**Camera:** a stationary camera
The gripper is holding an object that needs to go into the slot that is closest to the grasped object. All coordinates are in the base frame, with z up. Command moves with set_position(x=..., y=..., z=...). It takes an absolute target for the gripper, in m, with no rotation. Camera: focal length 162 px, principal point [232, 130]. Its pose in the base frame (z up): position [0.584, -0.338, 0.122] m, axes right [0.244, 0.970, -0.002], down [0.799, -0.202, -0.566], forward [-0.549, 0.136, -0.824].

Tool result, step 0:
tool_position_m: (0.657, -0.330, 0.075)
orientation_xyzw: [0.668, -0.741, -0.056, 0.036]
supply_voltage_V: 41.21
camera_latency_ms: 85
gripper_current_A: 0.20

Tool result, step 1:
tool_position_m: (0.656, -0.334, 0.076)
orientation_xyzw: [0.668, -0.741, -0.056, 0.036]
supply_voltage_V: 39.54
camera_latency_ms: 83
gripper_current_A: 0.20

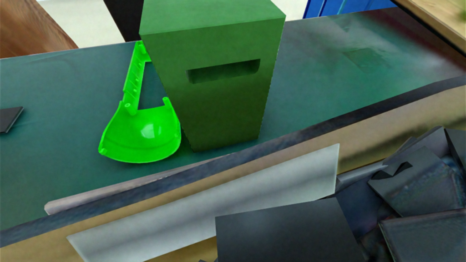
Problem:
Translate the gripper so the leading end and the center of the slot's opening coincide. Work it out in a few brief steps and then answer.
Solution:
Now at (0.656, -0.334, 0.076)
Move by (-0.063, 0.000, -0.003)
x: 0.656 - 0.063 = 0.593
y: -0.334 + 0.000 = -0.334
z: 0.076 - 0.003 = 0.073
Answer: set_position(x=0.593, y=-0.334, z=0.073)
